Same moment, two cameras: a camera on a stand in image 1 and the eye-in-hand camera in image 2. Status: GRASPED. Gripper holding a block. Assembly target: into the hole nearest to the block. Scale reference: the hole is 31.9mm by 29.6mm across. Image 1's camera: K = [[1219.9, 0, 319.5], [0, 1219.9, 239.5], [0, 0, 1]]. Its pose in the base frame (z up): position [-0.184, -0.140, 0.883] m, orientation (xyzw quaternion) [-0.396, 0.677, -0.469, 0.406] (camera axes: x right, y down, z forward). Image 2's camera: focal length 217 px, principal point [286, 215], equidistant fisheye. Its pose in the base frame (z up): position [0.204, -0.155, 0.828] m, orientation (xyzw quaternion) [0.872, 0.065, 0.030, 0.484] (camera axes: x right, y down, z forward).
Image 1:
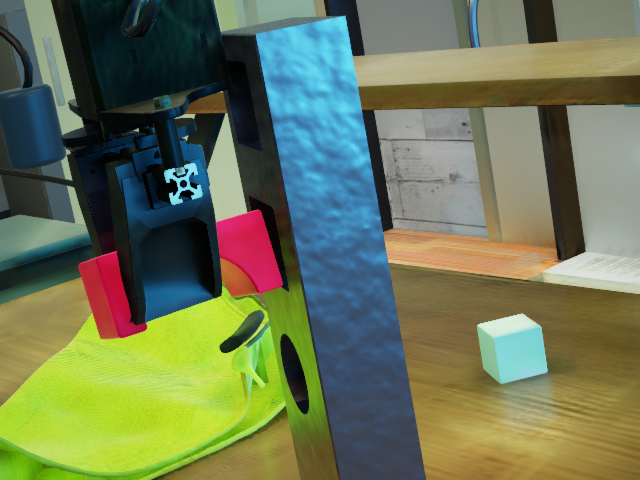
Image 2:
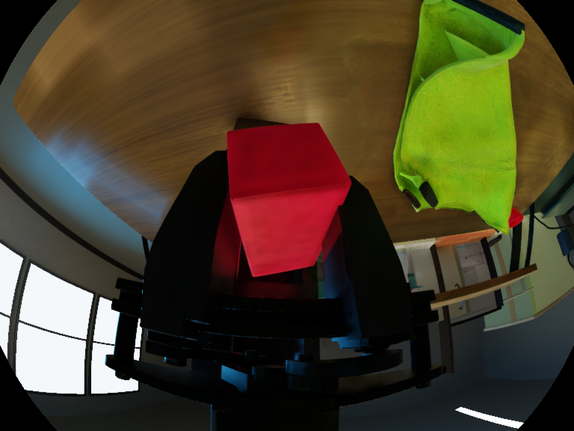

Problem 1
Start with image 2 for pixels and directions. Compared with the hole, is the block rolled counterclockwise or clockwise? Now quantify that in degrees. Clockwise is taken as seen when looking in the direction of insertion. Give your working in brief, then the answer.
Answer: Across its leading end, its midline runs from [248, 251] to [307, 241]
Matched to the hole, that would run from [248, 245] to [308, 247]
So it's rolled about 13° counterclockwise
So: Counterclockwise, 13 degrees

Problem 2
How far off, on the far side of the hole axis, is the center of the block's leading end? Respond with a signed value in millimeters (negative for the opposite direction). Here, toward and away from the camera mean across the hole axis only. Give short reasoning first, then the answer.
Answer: Image 2: leading end at [278, 246], hole at [271, 253]
Image 1: leading end at [258, 250], hole at [268, 242]
Let g be the gap along the axis, d the offset away from image 2's camera, and s the offset to the right in image 2
s ≈ 2.1 mm
In image 2 it looks 4.3 mm out along the axis: 0.39 g + 0.92 d - 0.02 s = 4.3
In image 1 it looks 4.1 mm out along the axis: 0.97 g + 0.11 d + 0.2 s = 4.1
Solving: g = 3.4 mm, d = 3.3 mm
So: 3.3

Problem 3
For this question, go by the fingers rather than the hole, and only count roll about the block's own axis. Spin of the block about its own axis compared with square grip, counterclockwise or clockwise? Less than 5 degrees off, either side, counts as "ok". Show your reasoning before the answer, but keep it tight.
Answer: Across its leading end, its midline runs from [248, 251] to [307, 241]
Square in the fingers, that would run from [248, 244] to [308, 247]
So it's rolled about 13° counterclockwise
So: Counterclockwise

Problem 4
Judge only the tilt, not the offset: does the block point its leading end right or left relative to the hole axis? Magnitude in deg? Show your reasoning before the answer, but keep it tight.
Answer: Leading end at [278, 246]
50 mm back along its center line: [281, 173]
If it were straight, that would be at [305, 178]
The difference has a component of 23.2 px left
At about 3.4 px/mm, that's 23.2 / 3.4 = 6.8 mm
Its tail end leans asin(6.8 / 50) = 8° that way, so its leading end points right
So: Right, 8 degrees
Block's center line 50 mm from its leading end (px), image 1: [122, 292]
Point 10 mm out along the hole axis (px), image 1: [241, 249]
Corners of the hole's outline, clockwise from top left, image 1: [248, 195], [273, 207], [289, 292], [264, 274]
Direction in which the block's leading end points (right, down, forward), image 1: [0.88, -0.27, 0.39]
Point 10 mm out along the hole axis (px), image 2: [273, 245]
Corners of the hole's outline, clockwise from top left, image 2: [242, 223], [301, 229], [303, 284], [235, 279]
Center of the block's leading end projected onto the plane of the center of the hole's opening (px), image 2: [277, 249]
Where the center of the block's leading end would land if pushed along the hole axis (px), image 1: [267, 248]

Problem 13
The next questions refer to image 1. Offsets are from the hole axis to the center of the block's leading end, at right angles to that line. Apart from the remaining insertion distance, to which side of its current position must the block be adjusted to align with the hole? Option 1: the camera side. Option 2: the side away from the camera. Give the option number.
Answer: 1

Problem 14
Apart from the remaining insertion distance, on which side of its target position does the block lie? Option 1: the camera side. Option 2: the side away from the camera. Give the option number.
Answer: 2
